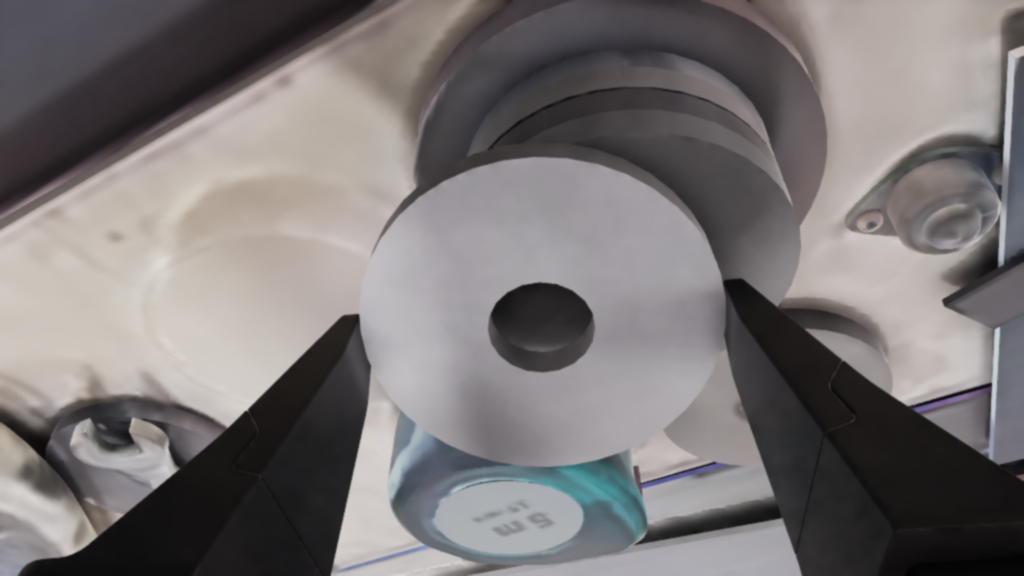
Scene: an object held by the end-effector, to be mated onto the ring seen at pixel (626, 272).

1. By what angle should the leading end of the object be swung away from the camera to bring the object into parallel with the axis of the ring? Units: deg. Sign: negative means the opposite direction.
-15.7
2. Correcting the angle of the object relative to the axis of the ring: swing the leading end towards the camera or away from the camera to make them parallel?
Towards
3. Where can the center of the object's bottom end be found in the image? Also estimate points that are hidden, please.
(541, 309)
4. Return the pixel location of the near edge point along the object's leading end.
(523, 142)
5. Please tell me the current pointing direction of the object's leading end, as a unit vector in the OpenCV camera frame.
[0.03, -0.50, 0.86]
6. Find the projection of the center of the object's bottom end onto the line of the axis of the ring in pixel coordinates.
(630, 307)
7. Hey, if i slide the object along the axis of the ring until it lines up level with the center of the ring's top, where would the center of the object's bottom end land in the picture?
(540, 274)
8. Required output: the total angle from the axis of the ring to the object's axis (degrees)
15.7
